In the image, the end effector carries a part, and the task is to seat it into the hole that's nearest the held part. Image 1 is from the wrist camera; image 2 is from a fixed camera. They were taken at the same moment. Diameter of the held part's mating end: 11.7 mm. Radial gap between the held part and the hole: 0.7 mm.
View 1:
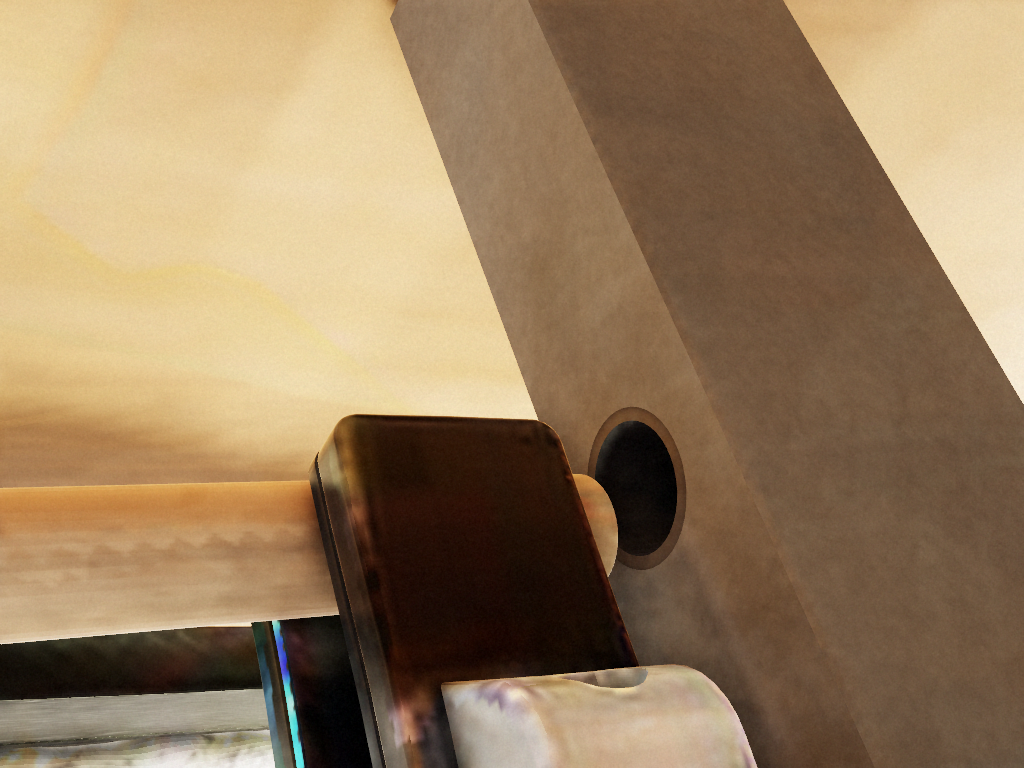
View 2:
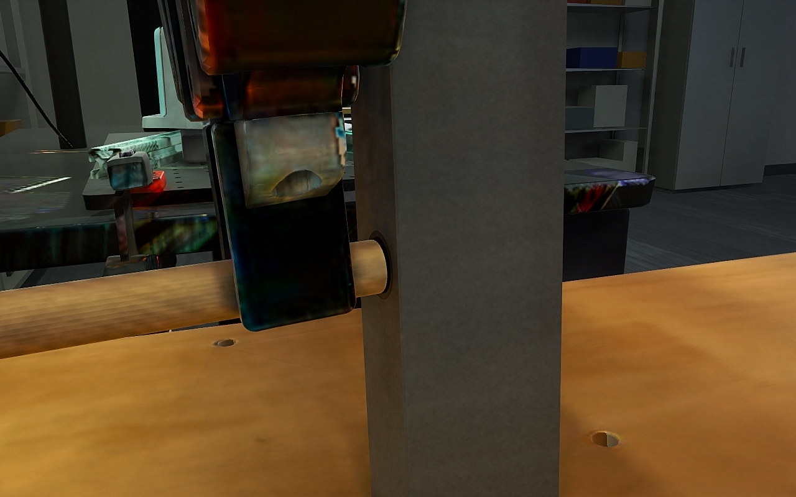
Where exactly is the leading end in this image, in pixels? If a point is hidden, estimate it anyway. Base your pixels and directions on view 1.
[586, 532]
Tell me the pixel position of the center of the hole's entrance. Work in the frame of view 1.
[634, 488]
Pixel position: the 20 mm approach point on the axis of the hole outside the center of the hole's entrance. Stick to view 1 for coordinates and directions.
[451, 501]
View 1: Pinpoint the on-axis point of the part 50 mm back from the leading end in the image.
[52, 560]
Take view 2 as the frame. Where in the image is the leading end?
[378, 266]
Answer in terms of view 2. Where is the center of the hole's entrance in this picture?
[379, 265]
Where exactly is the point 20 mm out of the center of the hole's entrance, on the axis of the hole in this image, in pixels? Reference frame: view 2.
[292, 277]
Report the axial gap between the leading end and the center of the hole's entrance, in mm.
2.6 mm
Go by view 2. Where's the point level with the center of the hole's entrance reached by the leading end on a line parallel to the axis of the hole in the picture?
[389, 264]
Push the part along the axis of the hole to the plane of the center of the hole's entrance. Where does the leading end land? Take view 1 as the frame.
[607, 530]
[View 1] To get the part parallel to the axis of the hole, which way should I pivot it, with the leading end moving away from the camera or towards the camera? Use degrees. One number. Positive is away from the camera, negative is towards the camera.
0
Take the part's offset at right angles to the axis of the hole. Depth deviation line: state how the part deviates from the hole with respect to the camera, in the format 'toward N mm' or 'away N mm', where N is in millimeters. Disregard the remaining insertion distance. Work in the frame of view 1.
away 4.9 mm
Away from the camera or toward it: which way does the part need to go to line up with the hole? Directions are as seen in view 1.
toward
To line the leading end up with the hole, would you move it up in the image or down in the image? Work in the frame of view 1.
Up
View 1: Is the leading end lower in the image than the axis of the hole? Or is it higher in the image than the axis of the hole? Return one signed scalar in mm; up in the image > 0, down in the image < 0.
-3.9
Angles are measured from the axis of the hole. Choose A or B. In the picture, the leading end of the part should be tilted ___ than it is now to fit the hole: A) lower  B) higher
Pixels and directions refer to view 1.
B
